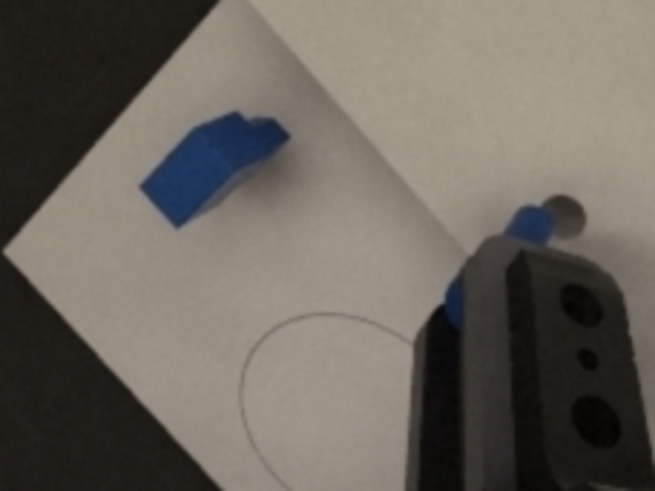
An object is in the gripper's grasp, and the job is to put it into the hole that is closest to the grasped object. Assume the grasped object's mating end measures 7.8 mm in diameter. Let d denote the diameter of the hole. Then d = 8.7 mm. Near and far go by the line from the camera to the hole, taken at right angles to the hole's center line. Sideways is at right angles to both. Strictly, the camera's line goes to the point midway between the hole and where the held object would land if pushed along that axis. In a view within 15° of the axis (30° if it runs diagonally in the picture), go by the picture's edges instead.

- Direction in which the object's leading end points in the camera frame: [0.33, -0.45, 0.83]
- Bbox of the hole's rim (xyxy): [539, 196, 585, 239]
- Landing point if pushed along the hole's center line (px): (545, 205)
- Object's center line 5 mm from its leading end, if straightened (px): (528, 233)
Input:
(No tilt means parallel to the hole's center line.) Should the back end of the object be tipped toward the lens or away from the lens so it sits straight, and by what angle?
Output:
Toward the lens, 11°
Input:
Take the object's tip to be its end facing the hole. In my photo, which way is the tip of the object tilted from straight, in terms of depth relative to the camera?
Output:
Toward the camera
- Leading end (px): (534, 222)
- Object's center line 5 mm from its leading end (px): (525, 237)
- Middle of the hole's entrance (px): (561, 218)
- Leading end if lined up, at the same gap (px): (552, 236)
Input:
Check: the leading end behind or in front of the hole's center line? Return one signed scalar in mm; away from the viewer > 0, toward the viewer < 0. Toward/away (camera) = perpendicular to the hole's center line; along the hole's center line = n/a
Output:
-0.5
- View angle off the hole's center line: 24°
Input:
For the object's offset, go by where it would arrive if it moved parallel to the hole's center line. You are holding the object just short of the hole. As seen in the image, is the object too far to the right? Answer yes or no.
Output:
No
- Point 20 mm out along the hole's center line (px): (539, 261)
